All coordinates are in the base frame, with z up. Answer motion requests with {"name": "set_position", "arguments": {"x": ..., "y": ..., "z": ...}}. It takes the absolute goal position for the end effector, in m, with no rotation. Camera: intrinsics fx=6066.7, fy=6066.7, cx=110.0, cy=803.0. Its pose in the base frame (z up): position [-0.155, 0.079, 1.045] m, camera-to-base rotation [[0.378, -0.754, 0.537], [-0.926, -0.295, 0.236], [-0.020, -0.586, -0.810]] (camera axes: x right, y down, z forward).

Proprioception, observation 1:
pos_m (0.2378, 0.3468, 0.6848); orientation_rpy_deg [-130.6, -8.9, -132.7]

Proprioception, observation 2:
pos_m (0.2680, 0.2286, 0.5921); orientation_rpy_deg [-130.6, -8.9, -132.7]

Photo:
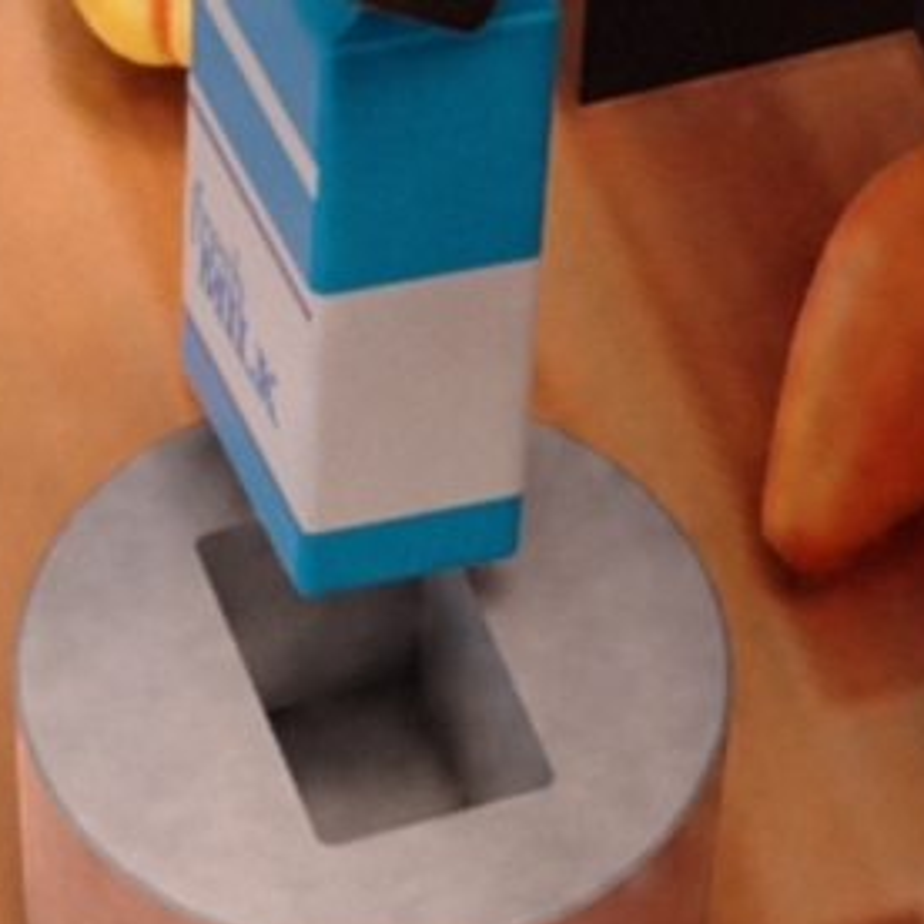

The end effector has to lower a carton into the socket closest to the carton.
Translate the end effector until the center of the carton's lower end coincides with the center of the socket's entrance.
{"name": "set_position", "arguments": {"x": 0.2472, "y": 0.2176, "z": 0.5862}}
